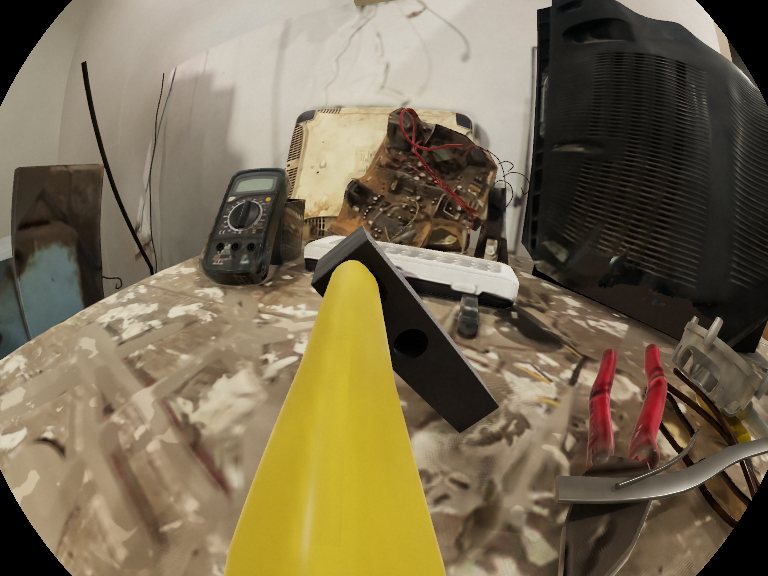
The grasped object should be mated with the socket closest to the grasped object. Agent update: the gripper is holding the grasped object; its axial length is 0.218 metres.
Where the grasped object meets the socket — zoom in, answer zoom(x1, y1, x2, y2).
zoom(250, 170, 460, 380)
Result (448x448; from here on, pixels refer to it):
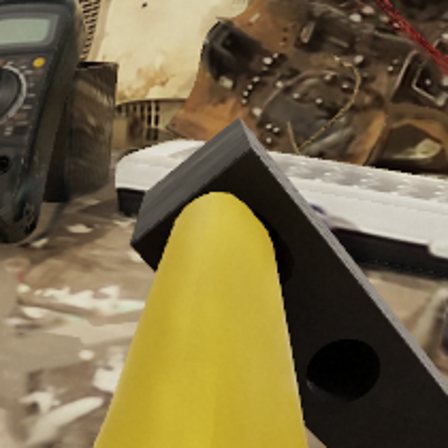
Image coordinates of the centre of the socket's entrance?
(242, 257)
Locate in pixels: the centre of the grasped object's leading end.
(224, 235)
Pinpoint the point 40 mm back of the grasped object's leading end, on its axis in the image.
(212, 387)
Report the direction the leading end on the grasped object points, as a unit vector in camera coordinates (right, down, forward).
[-0.06, -0.38, 0.92]
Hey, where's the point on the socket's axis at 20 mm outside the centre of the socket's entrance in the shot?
(253, 314)
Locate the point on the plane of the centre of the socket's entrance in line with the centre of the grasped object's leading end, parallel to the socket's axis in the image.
(223, 229)
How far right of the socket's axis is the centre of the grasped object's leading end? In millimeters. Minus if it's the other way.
-2.3
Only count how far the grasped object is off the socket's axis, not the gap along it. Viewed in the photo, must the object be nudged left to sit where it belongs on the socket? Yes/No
No
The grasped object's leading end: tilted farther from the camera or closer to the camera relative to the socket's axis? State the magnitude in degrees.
0°
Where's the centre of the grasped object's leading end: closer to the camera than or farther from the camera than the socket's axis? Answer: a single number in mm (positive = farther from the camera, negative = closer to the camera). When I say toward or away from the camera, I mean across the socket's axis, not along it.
-5.1
